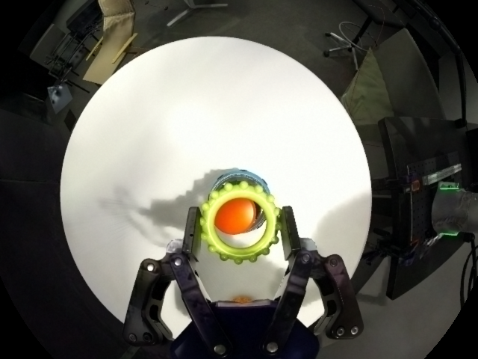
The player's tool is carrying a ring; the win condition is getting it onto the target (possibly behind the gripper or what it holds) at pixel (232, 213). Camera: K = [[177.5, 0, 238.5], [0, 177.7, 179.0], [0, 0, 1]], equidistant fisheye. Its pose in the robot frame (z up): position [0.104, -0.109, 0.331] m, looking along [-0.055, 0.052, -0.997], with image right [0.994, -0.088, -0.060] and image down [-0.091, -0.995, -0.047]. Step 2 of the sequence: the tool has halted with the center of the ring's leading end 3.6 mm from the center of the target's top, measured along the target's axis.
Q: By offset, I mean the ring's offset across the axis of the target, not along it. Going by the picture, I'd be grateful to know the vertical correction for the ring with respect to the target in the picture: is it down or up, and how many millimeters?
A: Up, 7.3 mm

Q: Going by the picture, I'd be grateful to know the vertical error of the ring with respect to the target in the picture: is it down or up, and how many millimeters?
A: Down, 7.3 mm

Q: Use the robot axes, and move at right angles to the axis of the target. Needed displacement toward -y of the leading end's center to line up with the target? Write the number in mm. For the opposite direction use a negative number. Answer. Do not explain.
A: -7.8

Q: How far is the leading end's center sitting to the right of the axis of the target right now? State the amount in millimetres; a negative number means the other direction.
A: +6.8

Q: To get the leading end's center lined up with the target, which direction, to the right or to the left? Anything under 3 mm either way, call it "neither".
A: left
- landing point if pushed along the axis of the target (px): [240, 221]

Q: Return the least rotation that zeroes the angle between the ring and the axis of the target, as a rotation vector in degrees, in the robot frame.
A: [0, -5, 0]
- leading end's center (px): [240, 222]

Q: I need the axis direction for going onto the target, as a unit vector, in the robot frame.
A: [0.00, 0.00, -1.00]

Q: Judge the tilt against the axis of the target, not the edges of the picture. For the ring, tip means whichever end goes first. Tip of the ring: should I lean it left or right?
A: Right.
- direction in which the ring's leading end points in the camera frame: [-0.03, 0.06, 1.00]
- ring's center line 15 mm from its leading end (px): [241, 225]
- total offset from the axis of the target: 10.0 mm
